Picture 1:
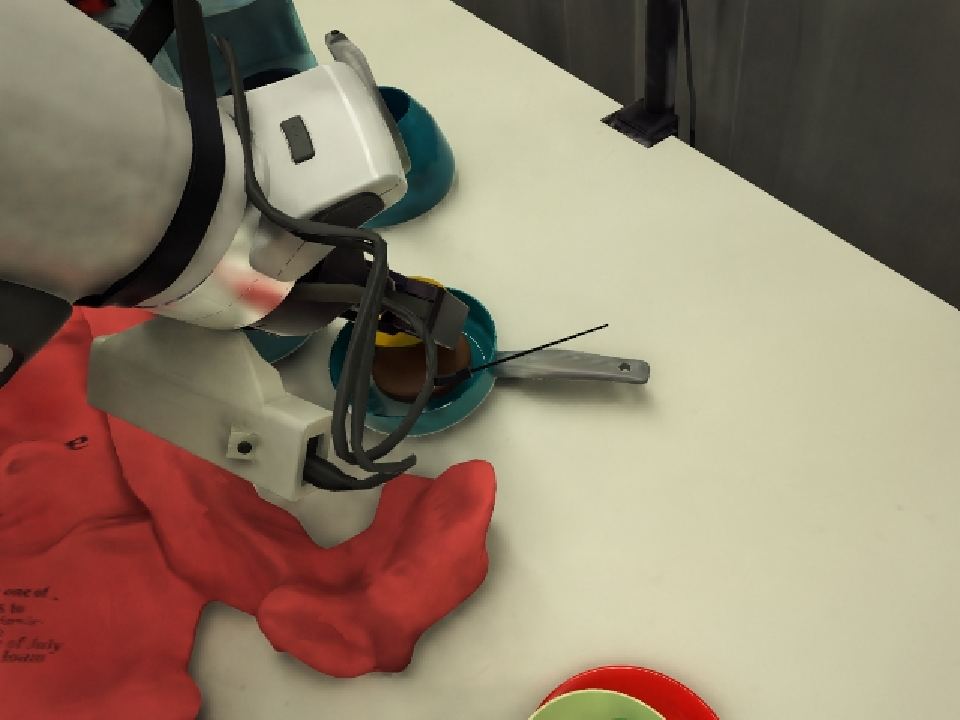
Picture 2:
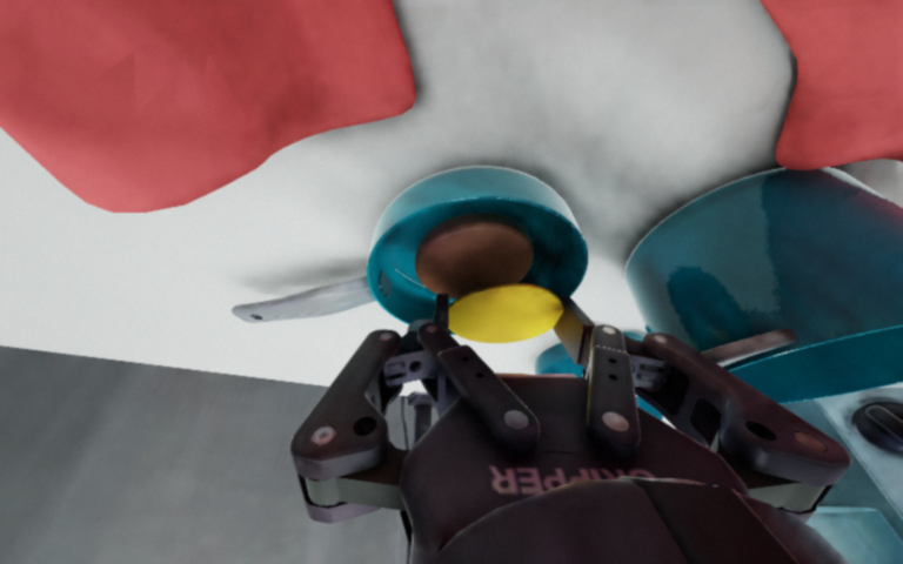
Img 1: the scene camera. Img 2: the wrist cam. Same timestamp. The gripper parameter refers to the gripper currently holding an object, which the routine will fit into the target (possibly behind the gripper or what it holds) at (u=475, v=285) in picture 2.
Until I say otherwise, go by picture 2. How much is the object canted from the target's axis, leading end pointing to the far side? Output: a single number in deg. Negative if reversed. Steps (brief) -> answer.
If it were straight, the object would be seen about 61° from end-on
It's seen about 62° from end-on
Its tail end leans 62 - 61 = 1° to the far side, so its leading end points to the near side
Answer: -1
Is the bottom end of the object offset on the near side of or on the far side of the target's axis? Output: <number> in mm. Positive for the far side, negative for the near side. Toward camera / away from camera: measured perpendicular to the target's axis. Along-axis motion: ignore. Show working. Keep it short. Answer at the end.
Picture 2: leading end at (502, 315), target at (475, 285)
Picture 1: leading end at (404, 312), target at (412, 347)
Let g be the gap along the axis, d the offset away from picture 2's camera, and s the offset to the right in picture 2
s ≈ 12.1 mm
In picture 2 it looks 18.9 mm out along the axis: 0.81 g + 0.58 d - 0.03 s = 18.9
In picture 1 it looks 2.9 mm across the axis (right is positive): 0.58 d - 0.81 s = 2.9
Solving: g = 8.1 mm, d = 21.9 mm
Answer: +21.9
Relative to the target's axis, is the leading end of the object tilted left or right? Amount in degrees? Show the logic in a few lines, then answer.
Leading end at (502, 315)
10 mm back along its center line: (504, 331)
If it were straight, that would be at (504, 331)
The difference has a component of 0.8 px left
At about 1.84 px/mm, that's 0.8 / 1.84 = 0.4 mm
Its tail end leans asin(0.4 / 10) = 2° that way, so its leading end points right
Answer: Right, 2 degrees
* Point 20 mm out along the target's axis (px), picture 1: (404, 326)
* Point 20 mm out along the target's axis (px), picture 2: (479, 318)
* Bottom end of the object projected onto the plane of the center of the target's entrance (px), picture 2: (500, 304)
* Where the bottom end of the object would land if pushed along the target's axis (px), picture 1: (407, 320)
